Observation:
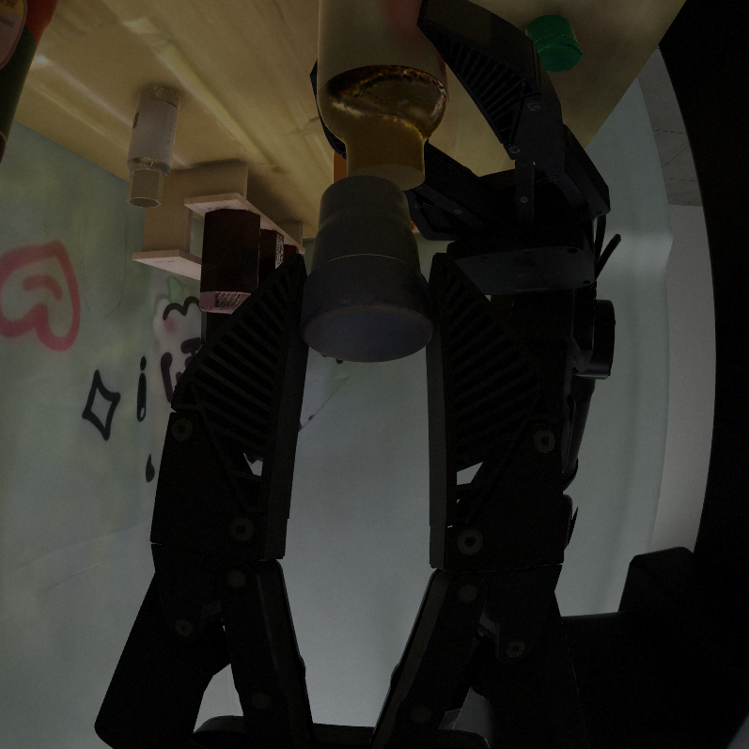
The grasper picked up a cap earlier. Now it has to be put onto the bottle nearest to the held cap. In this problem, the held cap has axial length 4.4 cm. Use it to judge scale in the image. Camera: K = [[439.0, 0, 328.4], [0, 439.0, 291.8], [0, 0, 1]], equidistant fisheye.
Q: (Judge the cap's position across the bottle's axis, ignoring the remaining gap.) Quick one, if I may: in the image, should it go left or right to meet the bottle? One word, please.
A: right

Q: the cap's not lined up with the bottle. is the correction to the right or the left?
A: to the right

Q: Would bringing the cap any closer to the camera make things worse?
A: Yes

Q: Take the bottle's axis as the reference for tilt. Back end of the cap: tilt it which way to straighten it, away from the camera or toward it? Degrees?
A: Away from the camera, 25°
